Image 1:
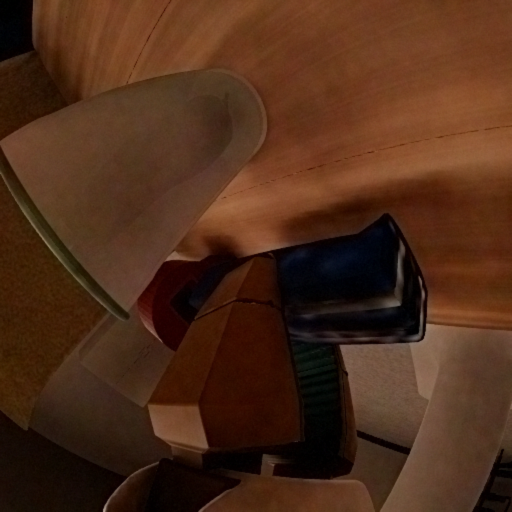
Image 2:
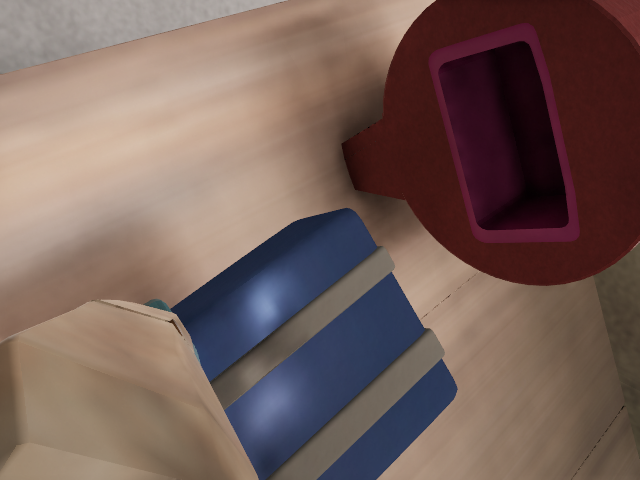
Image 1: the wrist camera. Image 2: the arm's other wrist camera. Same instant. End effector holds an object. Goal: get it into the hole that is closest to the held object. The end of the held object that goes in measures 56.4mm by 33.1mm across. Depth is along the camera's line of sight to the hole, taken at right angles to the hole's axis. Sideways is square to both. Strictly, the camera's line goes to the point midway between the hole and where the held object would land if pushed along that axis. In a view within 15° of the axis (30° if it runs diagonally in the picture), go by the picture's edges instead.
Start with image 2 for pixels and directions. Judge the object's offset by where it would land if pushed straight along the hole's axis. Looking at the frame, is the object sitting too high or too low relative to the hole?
Too low
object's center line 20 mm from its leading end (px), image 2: (324, 346)
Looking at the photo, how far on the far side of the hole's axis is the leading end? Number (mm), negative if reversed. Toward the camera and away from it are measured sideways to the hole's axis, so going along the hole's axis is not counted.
+9.9
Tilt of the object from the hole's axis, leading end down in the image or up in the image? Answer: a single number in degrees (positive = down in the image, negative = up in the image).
-6.7
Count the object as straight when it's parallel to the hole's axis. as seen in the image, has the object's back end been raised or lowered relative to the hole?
it's been lowered.
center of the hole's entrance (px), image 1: (197, 309)
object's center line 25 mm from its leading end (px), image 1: (242, 304)
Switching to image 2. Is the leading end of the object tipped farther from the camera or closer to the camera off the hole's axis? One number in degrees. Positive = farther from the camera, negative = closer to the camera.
-11.3
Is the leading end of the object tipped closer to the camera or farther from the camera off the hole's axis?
closer
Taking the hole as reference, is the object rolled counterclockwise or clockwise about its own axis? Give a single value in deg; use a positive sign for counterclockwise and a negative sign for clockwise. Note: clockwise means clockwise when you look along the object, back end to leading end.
+8.6
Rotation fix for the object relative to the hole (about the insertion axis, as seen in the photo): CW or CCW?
CW
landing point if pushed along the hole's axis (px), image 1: (185, 293)
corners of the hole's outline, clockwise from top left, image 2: (435, 65), (531, 37), (573, 227), (478, 230)
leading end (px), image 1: (223, 306)
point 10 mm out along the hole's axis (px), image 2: (485, 152)
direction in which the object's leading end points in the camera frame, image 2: [0.72, -0.53, 0.45]
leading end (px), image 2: (379, 300)
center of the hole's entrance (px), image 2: (502, 143)
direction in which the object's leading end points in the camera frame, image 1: [-0.63, 0.21, 0.75]
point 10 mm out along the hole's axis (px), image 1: (202, 311)
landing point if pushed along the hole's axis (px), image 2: (513, 210)
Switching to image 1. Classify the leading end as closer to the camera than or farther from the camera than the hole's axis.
closer
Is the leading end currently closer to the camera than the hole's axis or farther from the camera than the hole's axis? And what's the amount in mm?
19.7 mm closer
